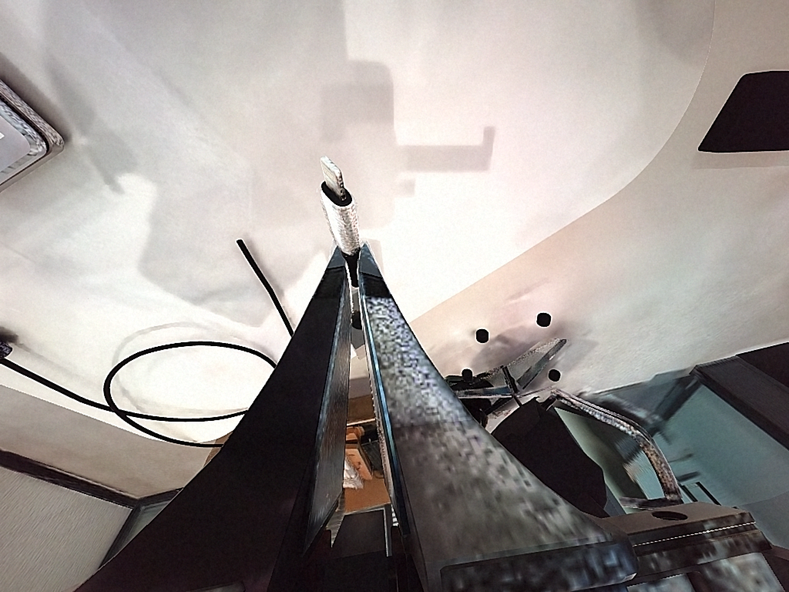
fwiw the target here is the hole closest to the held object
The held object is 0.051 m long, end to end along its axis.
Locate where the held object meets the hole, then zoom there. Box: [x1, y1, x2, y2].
[290, 200, 420, 330]
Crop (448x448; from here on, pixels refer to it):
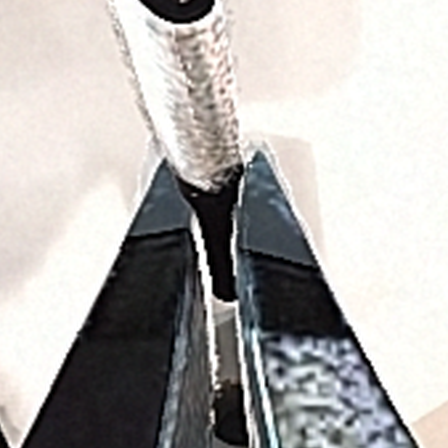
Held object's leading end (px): (230, 286)
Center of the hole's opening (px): (241, 410)
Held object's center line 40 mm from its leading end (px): (170, 18)
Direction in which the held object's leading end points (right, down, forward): [-0.03, 0.43, 0.90]
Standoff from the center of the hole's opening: 28 mm
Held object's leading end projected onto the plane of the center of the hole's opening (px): (249, 378)
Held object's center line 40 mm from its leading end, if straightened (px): (174, 21)
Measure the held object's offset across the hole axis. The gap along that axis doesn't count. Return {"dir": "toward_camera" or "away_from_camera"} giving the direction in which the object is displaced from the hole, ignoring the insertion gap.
{"dir": "away_from_camera"}
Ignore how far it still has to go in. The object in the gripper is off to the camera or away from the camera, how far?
Away from the camera, 5 mm.
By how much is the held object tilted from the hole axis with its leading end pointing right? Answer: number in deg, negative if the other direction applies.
0
